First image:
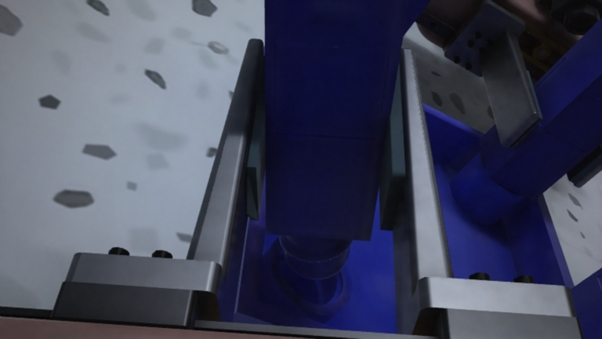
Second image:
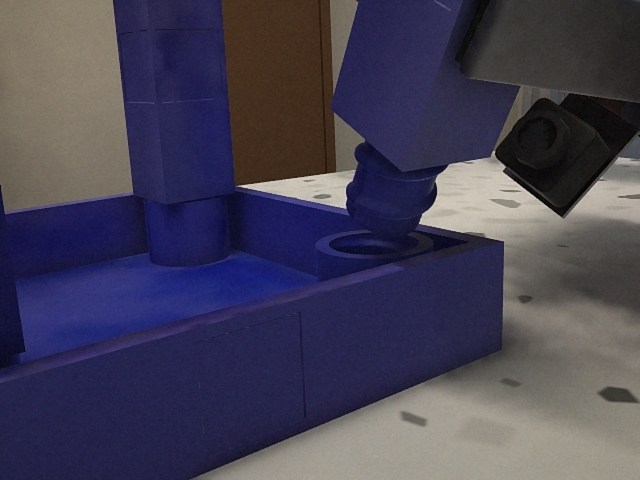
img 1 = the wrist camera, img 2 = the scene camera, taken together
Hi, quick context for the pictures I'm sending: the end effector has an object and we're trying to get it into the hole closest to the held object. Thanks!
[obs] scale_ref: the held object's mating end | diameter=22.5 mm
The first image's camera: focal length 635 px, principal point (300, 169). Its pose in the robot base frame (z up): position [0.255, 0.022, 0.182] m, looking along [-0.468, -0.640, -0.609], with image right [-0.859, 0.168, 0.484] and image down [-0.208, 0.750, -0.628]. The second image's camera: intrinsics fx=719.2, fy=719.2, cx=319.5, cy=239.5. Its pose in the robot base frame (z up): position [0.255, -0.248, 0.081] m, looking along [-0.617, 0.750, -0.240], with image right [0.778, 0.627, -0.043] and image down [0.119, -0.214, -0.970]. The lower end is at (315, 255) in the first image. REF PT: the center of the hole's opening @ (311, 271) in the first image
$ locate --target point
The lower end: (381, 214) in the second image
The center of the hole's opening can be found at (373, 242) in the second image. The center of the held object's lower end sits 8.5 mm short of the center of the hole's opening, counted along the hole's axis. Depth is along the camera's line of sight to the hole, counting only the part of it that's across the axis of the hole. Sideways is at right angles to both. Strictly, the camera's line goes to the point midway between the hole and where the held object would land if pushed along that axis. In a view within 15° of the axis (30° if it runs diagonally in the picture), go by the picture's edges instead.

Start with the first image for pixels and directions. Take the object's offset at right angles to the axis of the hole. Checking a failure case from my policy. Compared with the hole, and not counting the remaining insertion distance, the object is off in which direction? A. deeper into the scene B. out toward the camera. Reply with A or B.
B
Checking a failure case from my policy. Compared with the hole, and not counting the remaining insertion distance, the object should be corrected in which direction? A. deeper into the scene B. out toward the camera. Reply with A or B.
A
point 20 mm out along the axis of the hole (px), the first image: (342, 238)
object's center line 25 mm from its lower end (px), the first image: (319, 202)
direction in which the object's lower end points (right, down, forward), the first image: [-0.03, 0.74, 0.67]
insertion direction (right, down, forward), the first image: [-0.48, 0.63, 0.61]
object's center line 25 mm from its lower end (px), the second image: (409, 134)
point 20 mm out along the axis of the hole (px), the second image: (371, 171)
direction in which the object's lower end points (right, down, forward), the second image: [-0.23, 0.79, 0.57]
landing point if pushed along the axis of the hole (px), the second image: (382, 244)
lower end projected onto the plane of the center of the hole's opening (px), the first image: (303, 269)
